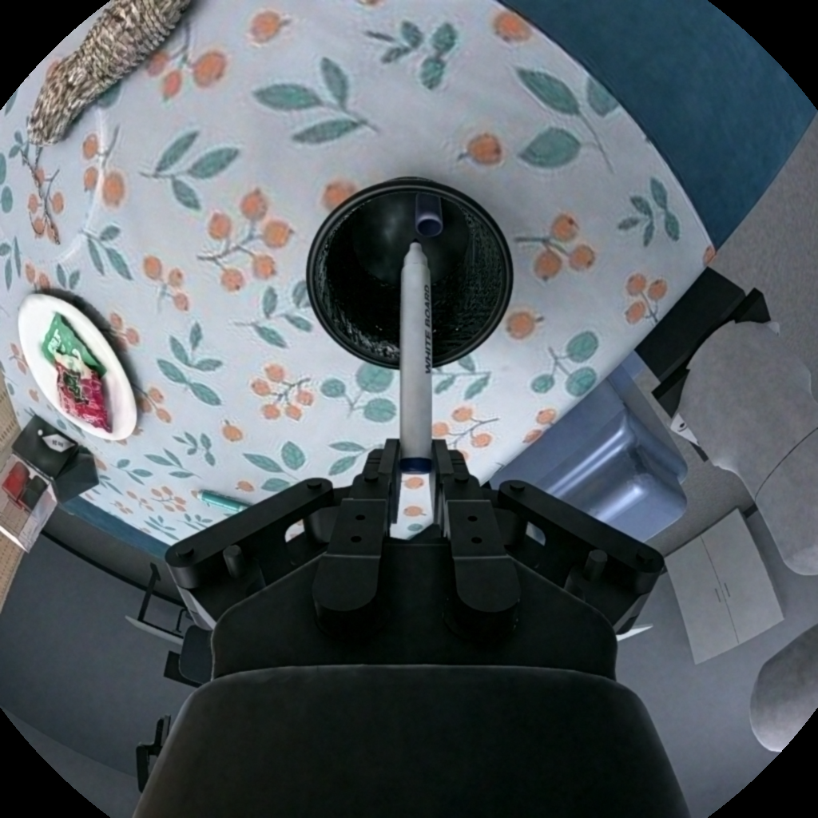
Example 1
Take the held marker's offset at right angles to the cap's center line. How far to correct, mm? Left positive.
-8 mm
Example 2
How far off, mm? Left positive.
8 mm
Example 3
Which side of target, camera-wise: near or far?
Far.
